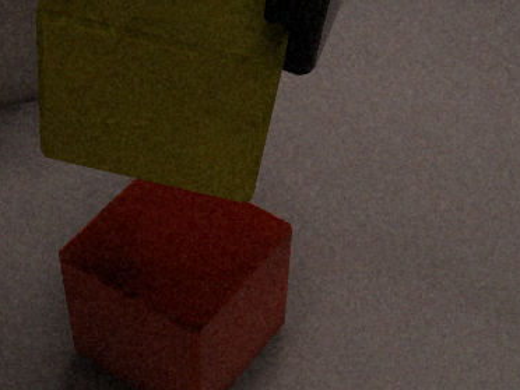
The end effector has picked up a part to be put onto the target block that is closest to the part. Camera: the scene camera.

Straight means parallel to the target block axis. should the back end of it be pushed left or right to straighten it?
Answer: left
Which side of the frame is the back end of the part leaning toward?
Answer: Right
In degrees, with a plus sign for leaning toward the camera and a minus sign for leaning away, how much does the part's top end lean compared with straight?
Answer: +6°
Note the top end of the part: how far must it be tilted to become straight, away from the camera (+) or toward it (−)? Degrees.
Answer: 6°
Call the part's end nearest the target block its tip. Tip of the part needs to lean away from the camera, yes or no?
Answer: No
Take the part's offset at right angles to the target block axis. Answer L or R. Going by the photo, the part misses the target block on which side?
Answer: L
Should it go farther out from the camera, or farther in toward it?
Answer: Farther out from the camera, 2.1 mm.
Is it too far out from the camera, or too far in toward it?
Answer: Too far in toward the camera, 2.1 mm.
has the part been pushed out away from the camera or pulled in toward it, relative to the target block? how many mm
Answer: pulled in toward the camera, 2.1 mm
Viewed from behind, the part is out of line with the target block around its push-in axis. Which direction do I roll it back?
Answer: Clockwise
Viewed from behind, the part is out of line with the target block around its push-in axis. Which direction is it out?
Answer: Counterclockwise
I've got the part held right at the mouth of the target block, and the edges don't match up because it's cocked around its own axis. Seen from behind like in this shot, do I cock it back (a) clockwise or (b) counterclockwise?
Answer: a
